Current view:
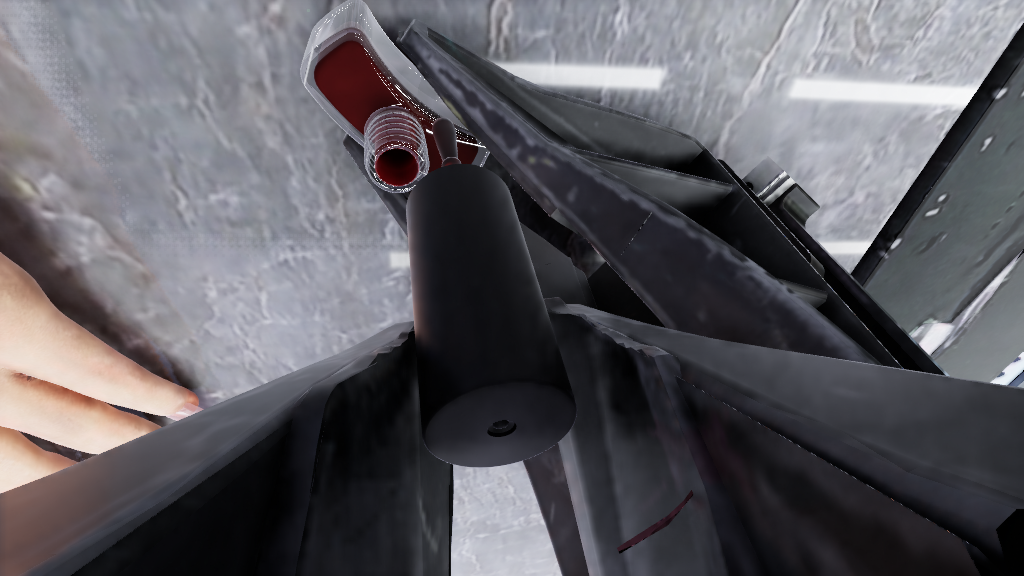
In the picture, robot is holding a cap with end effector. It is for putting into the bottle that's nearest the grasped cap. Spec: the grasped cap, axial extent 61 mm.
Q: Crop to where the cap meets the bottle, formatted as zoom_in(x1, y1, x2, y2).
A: zoom_in(370, 10, 580, 220)
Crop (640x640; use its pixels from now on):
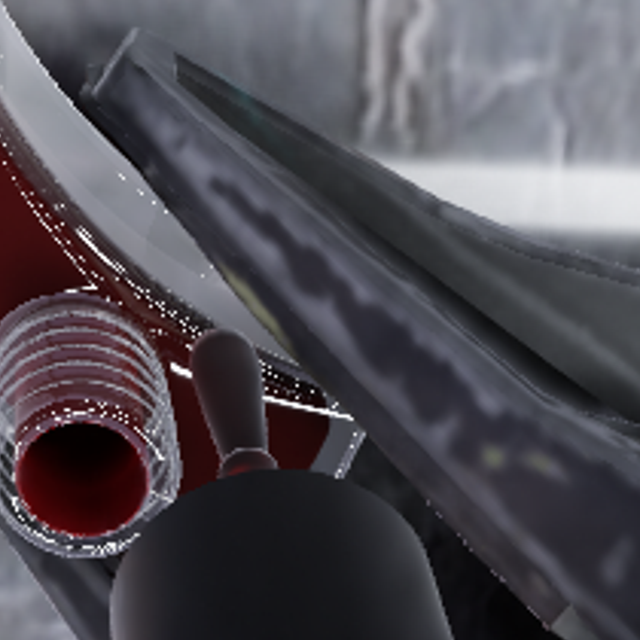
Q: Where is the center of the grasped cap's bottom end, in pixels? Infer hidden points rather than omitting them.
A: (222, 353)
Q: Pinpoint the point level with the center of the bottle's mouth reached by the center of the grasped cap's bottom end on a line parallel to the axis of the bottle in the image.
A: (221, 346)
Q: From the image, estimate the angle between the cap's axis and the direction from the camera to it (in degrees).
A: 27.6°
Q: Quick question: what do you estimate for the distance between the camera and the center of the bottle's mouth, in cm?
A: 10.4 cm
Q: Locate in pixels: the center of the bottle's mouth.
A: (82, 480)
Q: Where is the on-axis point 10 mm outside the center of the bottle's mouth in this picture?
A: (83, 569)
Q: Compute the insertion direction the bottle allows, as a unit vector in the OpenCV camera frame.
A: [-0.16, -0.65, 0.74]
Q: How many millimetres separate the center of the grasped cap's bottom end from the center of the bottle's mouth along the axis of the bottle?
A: 0.8 mm
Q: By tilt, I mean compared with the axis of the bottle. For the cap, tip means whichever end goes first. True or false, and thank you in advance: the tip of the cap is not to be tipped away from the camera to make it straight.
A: False
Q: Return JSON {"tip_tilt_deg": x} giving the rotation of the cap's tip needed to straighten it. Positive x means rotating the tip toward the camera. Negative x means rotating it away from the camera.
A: {"tip_tilt_deg": -2.7}
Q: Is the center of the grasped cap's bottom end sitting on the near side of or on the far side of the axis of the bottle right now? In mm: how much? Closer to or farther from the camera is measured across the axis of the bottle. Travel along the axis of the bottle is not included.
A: Near side, 8.1 mm
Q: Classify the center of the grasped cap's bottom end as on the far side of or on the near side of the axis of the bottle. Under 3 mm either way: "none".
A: Near side
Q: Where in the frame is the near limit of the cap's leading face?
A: (220, 320)
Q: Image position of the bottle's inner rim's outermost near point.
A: (76, 424)
